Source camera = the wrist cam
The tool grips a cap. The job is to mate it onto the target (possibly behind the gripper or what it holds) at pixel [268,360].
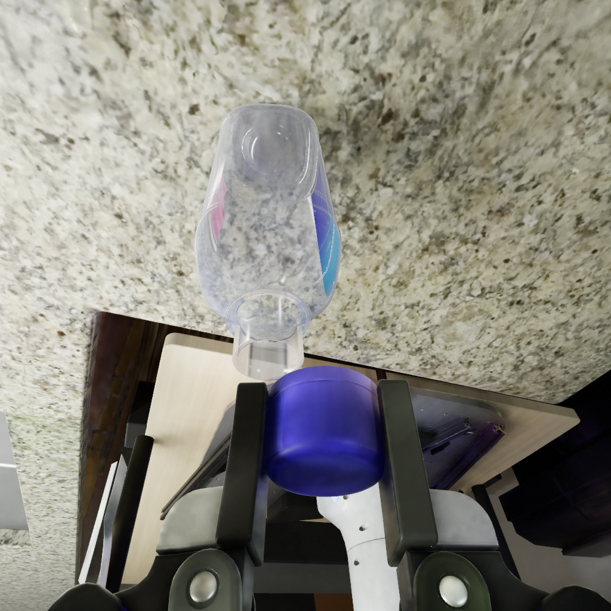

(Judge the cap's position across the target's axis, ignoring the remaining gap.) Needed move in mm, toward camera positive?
-16.3 mm

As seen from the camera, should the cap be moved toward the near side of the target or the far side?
far

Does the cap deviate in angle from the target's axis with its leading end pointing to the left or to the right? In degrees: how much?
3° right

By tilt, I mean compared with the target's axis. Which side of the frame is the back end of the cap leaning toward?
Left

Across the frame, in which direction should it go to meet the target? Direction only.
left

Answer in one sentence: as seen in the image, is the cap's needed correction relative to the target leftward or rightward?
Its needed correction is leftward.

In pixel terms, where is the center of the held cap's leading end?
x=323, y=399

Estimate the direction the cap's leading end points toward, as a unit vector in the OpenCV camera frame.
[0.01, -0.70, 0.72]

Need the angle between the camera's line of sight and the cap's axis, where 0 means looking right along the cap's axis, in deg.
57

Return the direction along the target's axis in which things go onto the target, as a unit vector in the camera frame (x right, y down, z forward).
[-0.05, -0.70, 0.71]

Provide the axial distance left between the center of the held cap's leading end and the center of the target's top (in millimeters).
26.9

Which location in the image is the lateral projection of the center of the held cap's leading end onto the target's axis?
x=267, y=430

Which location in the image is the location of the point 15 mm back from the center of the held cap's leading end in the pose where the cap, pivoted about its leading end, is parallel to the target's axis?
x=328, y=451

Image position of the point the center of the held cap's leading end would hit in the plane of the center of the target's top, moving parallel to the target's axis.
x=316, y=327
